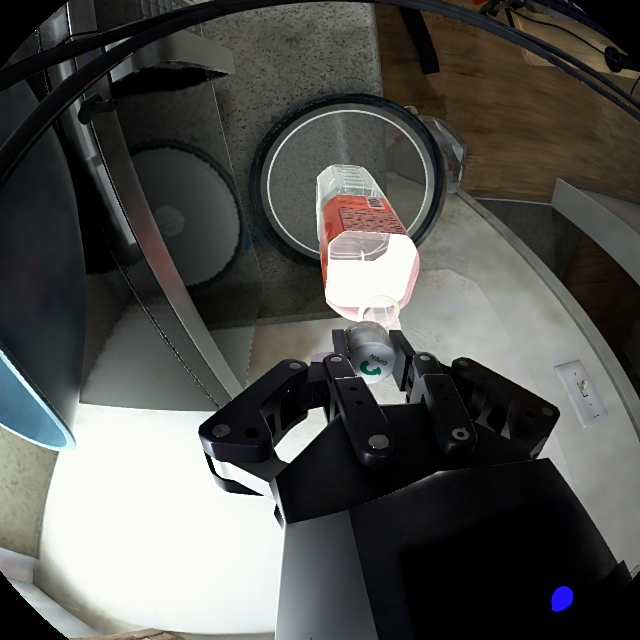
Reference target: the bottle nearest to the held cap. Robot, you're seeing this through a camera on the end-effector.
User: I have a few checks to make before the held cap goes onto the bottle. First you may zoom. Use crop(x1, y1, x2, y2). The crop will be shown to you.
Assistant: crop(270, 260, 420, 410)
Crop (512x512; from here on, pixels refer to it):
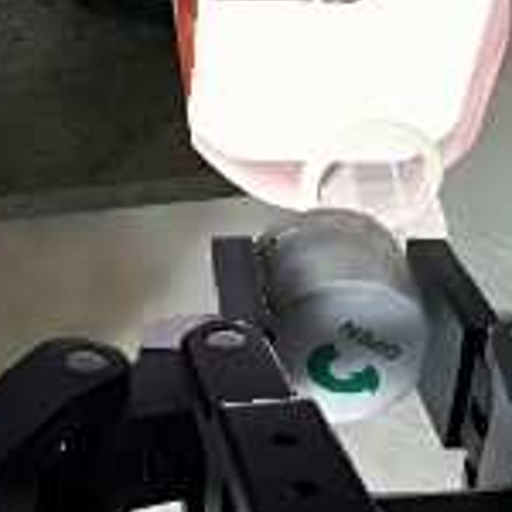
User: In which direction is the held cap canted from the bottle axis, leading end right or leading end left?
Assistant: left
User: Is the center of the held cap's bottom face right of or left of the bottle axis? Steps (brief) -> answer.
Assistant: Leading end at [321, 280], bottle at [392, 250]
Gap along the axis ≈ 16.3 mm
Pushed straight on, it lands at [310, 217]
Its miss has a component of 73.0 px left
Scale that way ≈ 4.99 px/mm
Offset = 73.0 / 4.99 = 14.6 mm
Final answer: left
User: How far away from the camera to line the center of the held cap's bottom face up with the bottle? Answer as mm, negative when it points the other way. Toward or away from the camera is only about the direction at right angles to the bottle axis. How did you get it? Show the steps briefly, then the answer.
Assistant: Leading end at [321, 280], bottle at [392, 250]
Gap along the axis ≈ 16.3 mm
Pushed straight on, it lands at [310, 217]
Its miss has a component of 50.6 px toward the camera
Scale that way ≈ 3.33 px/mm
Offset = 50.6 / 3.33 = 15.2 mm
Final answer: 15.2
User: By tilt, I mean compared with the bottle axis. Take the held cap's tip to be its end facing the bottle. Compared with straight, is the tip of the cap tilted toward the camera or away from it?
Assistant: The tip is tilted 16° away from the camera.
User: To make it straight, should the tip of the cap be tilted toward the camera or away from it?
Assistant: The tip should be tilted 16° toward the camera.
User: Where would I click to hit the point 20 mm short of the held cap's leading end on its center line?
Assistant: [338, 346]
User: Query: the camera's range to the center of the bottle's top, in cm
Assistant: 19.8 cm
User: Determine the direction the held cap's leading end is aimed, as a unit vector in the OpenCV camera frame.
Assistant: [0.00, -0.48, 0.88]
